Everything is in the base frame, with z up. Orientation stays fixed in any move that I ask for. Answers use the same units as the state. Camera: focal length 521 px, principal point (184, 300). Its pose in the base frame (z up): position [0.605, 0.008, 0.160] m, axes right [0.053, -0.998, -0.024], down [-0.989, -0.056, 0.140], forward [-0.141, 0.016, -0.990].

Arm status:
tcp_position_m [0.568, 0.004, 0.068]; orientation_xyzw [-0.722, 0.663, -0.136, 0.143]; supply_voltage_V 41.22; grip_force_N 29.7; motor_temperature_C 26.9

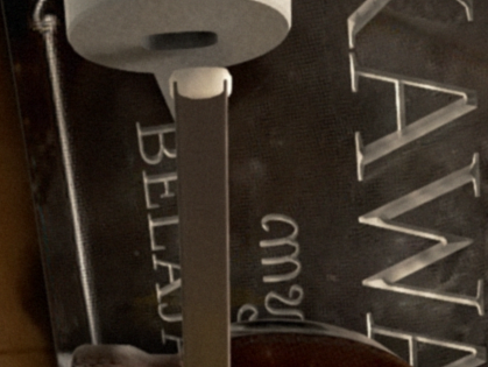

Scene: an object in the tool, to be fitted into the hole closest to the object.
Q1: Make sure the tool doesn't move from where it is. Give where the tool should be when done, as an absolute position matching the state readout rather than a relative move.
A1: [0.568, 0.004, 0.068]

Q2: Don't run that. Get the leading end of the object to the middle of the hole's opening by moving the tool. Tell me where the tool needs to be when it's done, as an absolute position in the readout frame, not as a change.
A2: [0.571, 0.007, 0.070]

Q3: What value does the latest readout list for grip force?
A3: 29.7 N
